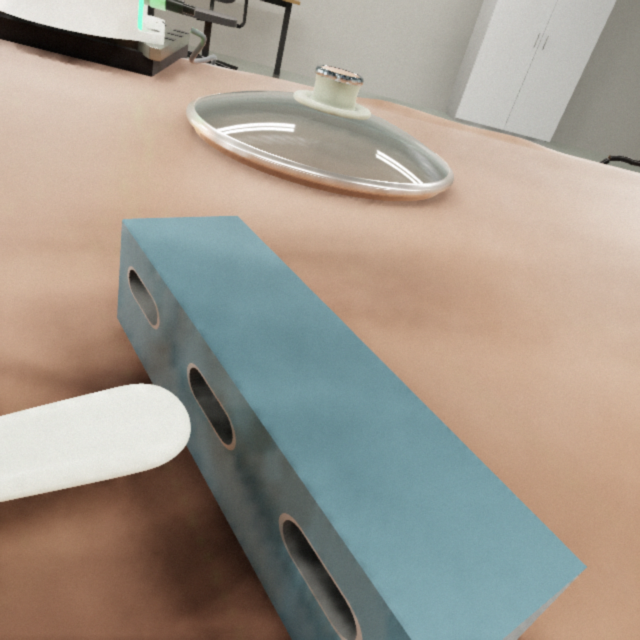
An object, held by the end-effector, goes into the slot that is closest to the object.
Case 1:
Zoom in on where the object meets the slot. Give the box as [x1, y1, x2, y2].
[0, 300, 340, 640]
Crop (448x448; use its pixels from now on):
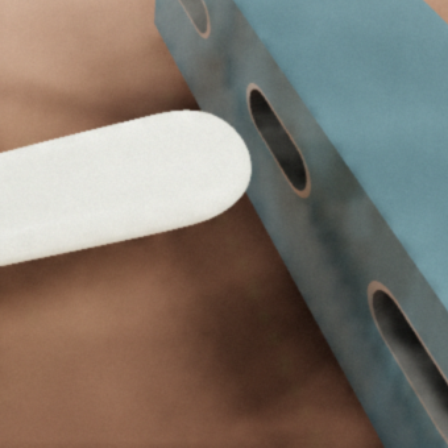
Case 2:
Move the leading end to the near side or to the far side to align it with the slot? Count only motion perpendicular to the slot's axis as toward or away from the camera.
Far side
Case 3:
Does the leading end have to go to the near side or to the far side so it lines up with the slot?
Far side
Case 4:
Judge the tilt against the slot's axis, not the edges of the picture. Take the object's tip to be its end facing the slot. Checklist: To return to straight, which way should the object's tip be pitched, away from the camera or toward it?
The tip should be pitched 4° away from the camera.
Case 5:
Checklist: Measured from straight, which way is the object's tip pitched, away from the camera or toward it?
The tip is pitched 4° toward the camera.
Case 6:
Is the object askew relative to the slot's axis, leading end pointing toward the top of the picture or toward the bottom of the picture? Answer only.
Down
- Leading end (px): (246, 149)
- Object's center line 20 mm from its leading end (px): (128, 176)
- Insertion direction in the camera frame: [0.80, -0.14, 0.59]
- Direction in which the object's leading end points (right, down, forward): [0.84, -0.13, 0.53]
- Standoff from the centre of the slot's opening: 8.0 mm
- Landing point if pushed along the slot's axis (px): (286, 138)
